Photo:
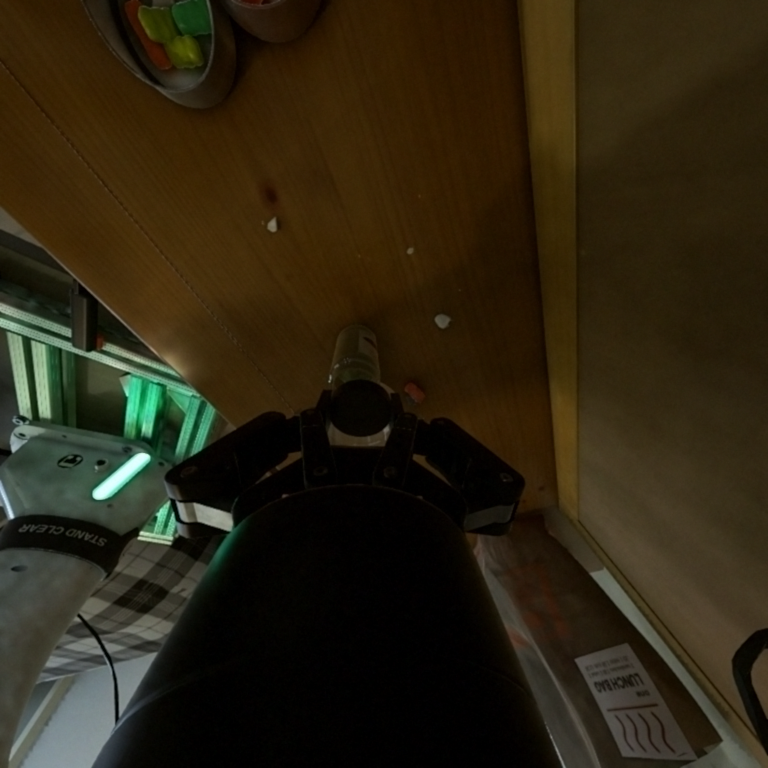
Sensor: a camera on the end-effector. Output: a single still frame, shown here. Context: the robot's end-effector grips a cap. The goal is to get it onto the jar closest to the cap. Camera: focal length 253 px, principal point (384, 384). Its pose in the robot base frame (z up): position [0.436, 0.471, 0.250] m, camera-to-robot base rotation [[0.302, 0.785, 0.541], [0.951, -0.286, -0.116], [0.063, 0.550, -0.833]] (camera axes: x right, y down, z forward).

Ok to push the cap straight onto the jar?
No. Shift the cap 5.4 mm to the left and 2.1 mm toward the viewer. Then slide it straight on.

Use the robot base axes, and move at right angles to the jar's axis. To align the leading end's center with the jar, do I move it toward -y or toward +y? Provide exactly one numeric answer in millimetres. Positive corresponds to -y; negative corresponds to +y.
4.2

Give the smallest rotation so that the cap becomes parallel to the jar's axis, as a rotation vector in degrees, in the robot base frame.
[-2, -1, 0]

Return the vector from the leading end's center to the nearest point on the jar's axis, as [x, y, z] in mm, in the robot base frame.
[-4.1, -4.2, 0.0]

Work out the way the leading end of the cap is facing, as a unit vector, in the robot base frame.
[-0.01, 0.03, -1.00]
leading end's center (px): (361, 404)
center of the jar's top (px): (354, 389)
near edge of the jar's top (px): (355, 367)
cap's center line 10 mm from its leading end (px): (360, 413)
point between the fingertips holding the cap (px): (360, 402)
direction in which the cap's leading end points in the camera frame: [-0.04, -0.57, 0.82]
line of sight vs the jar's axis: 35°
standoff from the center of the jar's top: 16.1 mm
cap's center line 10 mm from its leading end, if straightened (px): (360, 413)
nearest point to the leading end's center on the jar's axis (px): (353, 401)
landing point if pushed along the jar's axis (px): (361, 391)
